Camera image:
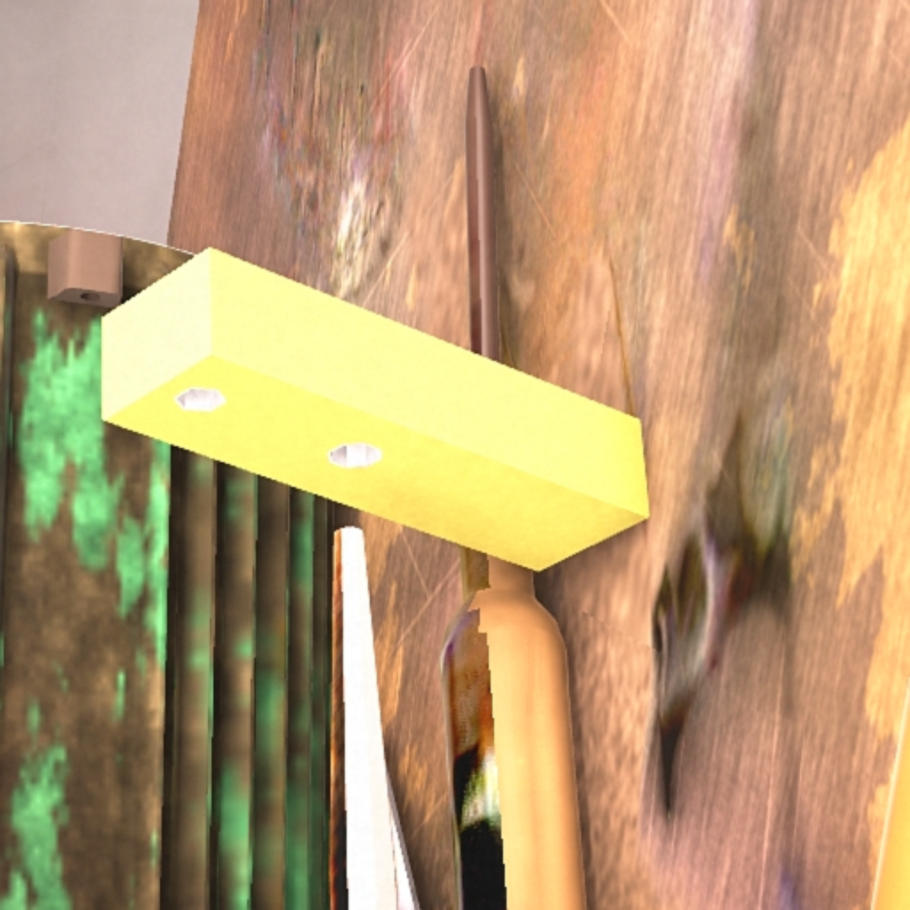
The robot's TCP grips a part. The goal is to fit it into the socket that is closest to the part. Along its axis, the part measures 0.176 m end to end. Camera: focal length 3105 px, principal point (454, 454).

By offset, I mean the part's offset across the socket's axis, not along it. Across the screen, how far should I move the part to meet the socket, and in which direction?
2 mm to the right
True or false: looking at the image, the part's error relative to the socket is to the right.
False
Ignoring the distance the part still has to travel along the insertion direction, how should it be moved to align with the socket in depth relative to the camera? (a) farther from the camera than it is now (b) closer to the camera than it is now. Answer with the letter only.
a
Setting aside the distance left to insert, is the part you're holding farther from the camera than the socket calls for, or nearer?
Nearer
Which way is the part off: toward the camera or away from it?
Toward the camera, 2 mm.
